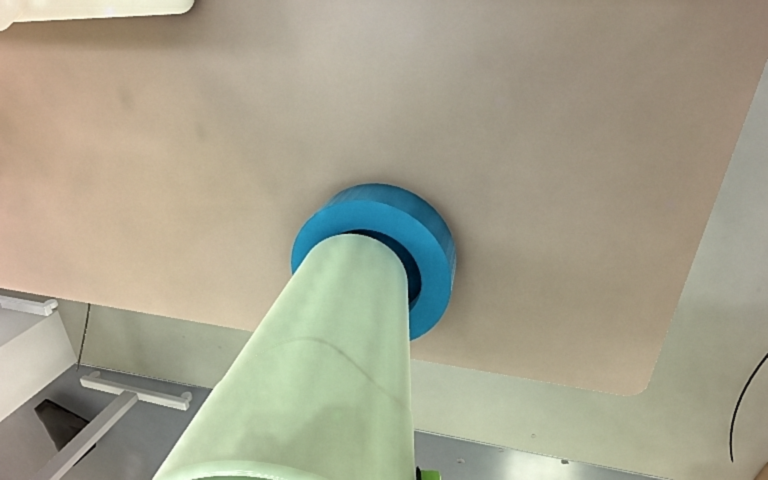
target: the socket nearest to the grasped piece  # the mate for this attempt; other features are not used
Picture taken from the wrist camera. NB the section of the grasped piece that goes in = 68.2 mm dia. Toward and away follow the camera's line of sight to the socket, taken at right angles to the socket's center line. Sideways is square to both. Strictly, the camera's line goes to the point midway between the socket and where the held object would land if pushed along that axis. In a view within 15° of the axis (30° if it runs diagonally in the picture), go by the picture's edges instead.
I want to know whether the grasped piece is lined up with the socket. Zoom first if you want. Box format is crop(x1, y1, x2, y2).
crop(10, 70, 420, 480)
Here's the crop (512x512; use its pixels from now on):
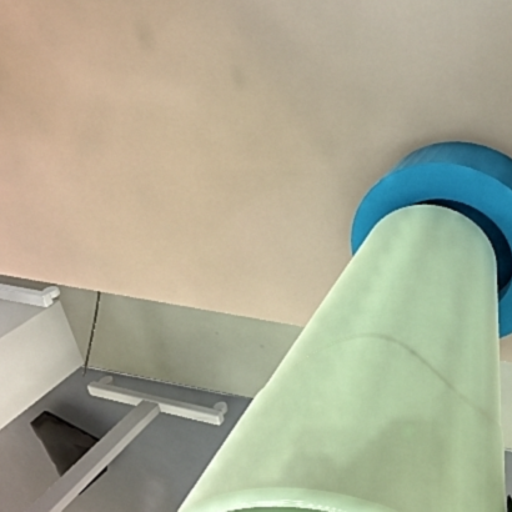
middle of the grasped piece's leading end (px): [430, 262]
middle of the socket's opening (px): [446, 260]
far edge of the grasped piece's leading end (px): [405, 308]
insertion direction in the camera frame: [0.23, -0.42, 0.88]
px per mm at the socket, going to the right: 2.0
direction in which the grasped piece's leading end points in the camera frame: [0.09, -0.46, 0.89]
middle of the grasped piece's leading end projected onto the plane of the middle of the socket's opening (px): [433, 255]
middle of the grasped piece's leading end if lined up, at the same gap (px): [443, 267]

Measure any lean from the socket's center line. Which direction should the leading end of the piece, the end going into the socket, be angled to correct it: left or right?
right

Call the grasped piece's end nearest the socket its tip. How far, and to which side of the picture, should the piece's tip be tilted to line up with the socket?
8° to the right

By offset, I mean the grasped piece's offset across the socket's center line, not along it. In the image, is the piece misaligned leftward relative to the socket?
Yes
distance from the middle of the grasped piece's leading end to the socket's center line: 7.2 mm
